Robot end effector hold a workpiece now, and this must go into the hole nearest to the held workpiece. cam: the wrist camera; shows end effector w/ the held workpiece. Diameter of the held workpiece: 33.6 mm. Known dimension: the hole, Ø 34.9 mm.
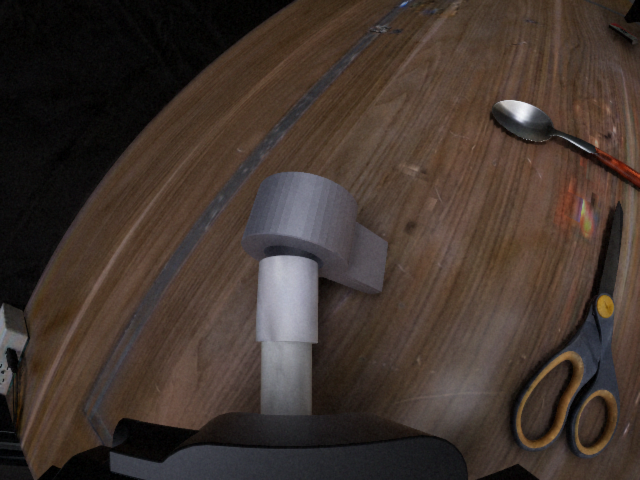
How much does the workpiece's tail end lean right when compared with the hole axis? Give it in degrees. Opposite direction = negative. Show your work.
Leading end at (288, 264)
50 mm back along its center line: (286, 353)
If it were straight, that would be at (267, 351)
The difference has a component of 18.9 px right
At about 1.88 px/mm, that's 18.9 / 1.88 = 10.1 mm
Its tail end leans asin(10.1 / 50) = 12° that way, so its leading end points left
Answer: 12
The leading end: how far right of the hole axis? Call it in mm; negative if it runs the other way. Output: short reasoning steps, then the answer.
Leading end at (288, 264), hole at (293, 258)
Gap along the axis ≈ 3.5 mm
Pushed straight in, it lands at (290, 258)
Its miss has a component of 3.3 px left
Scale that way ≈ 1.75 px/mm
Offset = 3.3 / 1.75 = 1.9 mm
Answer: -1.9
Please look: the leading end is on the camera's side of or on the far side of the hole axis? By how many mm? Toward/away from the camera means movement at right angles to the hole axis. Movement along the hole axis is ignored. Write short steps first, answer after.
Leading end at (288, 264), hole at (293, 258)
Gap along the axis ≈ 3.5 mm
Pushed straight in, it lands at (290, 258)
Its miss has a component of 1.1 px away from the camera
Scale that way ≈ 0.56 px/mm
Offset = 1.1 / 0.56 = 2.0 mm
Answer: Far side, 2.0 mm
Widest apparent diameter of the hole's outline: 61 px
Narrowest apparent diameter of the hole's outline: 20 px
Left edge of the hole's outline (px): (263, 251)
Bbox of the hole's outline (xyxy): [263, 245, 323, 269]
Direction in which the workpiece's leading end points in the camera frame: [0.00, -0.93, 0.37]
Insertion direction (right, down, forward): [0.20, -0.90, 0.39]
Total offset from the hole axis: 2.7 mm
